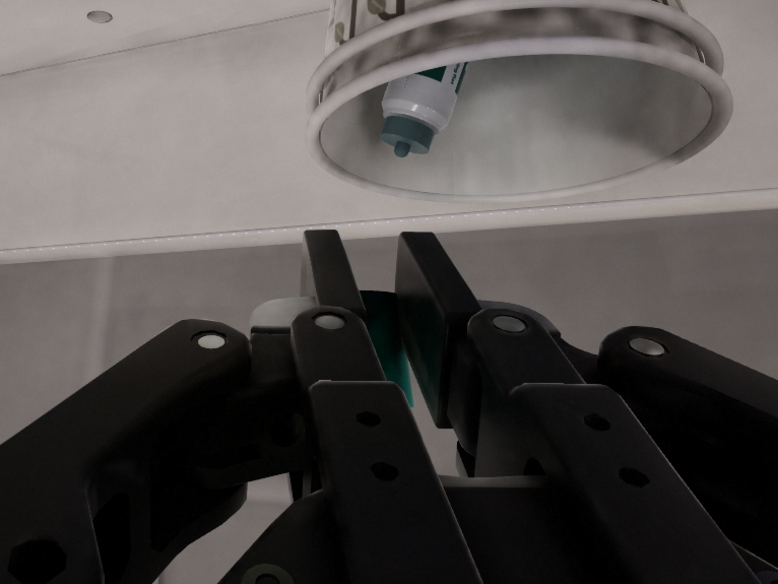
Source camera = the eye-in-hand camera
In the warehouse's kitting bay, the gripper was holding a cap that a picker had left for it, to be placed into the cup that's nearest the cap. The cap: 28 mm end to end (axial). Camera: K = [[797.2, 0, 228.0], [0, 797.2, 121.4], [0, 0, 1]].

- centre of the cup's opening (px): (502, 143)
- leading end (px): (364, 294)
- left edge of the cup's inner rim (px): (316, 150)
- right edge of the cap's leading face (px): (400, 294)
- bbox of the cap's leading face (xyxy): [328, 290, 400, 299]
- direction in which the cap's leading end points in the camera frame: [0.03, -0.94, 0.33]
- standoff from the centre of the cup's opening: 35.1 mm
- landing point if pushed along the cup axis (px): (362, 143)
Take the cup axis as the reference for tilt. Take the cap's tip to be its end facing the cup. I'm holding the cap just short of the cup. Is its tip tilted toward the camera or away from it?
Toward the camera.
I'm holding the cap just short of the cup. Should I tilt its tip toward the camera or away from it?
Away from the camera.
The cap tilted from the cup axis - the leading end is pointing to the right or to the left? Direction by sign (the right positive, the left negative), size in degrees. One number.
0
